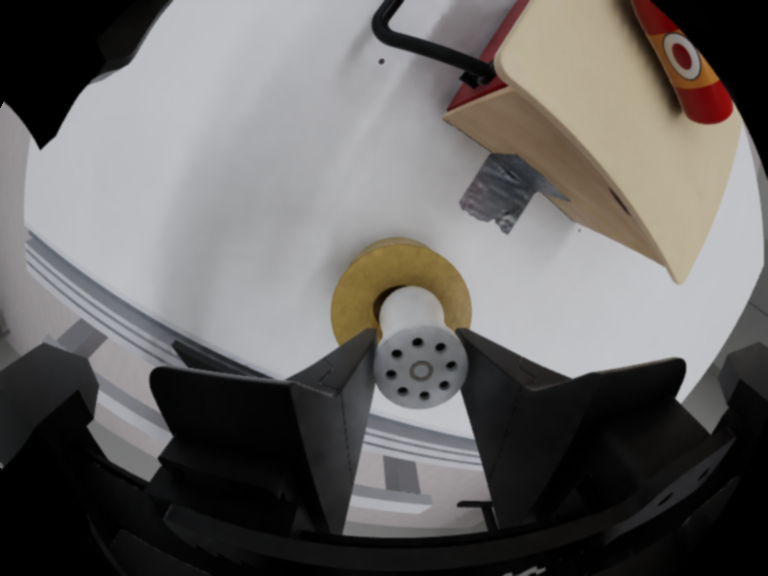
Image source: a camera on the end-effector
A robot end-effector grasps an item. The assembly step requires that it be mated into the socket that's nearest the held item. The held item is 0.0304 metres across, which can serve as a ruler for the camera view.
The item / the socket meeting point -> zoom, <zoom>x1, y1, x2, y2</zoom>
<zoom>350, 250, 490, 390</zoom>
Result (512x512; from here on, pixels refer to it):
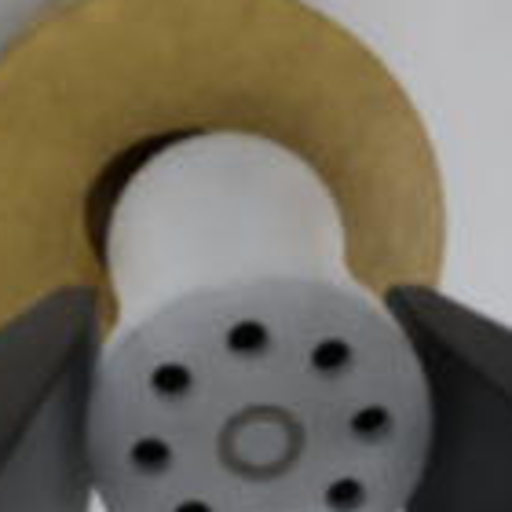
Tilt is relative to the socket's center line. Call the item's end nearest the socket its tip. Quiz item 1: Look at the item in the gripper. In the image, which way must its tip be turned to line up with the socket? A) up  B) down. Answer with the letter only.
B
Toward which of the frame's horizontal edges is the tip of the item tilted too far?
Toward the top edge
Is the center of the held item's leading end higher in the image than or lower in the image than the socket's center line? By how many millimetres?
0.8 mm higher
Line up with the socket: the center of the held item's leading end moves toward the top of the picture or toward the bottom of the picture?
Down
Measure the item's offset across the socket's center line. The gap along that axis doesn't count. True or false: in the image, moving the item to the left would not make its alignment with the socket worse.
True
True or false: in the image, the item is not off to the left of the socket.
True
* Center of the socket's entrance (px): (189, 244)
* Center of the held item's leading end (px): (224, 242)
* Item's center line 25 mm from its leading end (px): (237, 311)
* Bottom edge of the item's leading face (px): (221, 348)
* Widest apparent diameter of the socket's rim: 231 px
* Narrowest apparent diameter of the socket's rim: 222 px
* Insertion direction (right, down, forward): [0.02, -0.15, 0.99]
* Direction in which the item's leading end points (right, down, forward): [0.03, -0.21, 0.98]
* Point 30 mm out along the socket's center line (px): (200, 313)
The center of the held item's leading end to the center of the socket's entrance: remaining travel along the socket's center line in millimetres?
Can't tell exactly from nearly end-on: roughly 0 to 11 mm. A look from the side would help.
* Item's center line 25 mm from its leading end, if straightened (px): (240, 298)
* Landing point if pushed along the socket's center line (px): (223, 238)
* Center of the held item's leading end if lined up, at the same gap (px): (190, 248)
